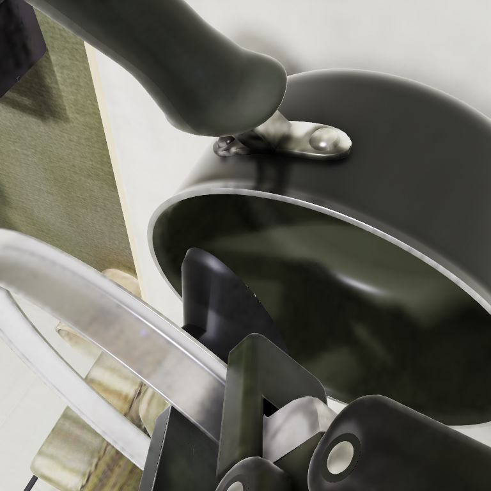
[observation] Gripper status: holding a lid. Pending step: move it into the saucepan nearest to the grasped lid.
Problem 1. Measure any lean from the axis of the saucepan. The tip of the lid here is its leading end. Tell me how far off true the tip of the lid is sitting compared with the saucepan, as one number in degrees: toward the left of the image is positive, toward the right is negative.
-9°
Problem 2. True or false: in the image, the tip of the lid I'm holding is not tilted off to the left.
True
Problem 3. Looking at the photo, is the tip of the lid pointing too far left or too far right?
It's pointing too far right.
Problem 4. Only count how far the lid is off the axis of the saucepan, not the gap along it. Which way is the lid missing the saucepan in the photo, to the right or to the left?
It's missing it to the left.
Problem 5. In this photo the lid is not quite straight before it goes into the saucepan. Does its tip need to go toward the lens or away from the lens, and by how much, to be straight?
Toward the lens, 2°
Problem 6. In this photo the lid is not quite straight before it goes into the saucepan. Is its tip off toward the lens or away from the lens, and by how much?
Away from the lens, 2°
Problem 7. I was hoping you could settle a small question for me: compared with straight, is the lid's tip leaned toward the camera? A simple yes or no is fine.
No
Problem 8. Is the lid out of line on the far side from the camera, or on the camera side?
On the camera side, 13 mm.
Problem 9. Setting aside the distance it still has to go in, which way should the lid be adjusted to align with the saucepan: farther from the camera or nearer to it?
Farther
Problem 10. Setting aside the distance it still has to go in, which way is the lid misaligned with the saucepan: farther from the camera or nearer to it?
Nearer
